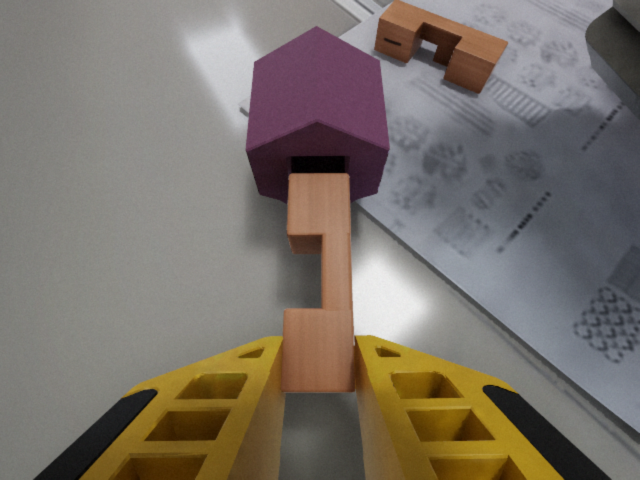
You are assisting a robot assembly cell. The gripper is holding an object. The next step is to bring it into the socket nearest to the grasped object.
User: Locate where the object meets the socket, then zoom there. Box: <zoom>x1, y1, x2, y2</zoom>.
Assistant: <zoom>210, 90, 580, 460</zoom>
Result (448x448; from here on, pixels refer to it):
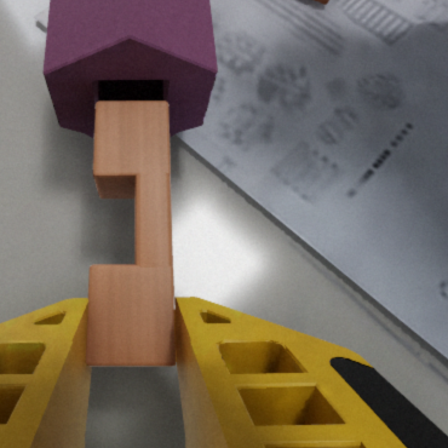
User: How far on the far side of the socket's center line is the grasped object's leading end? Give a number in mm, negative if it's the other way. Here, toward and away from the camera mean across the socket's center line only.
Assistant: +0.2
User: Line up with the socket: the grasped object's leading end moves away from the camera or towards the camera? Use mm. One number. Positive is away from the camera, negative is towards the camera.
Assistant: -0.2
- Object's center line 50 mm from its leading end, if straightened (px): (134, 306)
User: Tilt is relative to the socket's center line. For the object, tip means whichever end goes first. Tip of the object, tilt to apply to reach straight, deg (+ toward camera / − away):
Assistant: -4°
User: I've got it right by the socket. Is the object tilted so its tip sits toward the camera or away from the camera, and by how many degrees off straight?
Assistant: Tip toward the camera, 4°
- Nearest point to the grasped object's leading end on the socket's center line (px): (131, 117)
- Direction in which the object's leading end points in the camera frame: [0.00, -0.94, 0.35]
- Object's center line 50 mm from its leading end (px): (131, 307)
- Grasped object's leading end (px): (132, 117)
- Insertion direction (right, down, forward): [-0.01, -0.91, 0.41]
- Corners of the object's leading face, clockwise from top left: (95, 99), (168, 99), (164, 132), (101, 133)
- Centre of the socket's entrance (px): (130, 102)
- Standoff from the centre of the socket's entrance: 4.7 mm
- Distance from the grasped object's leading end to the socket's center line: 0.5 mm
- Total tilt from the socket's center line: 4 degrees
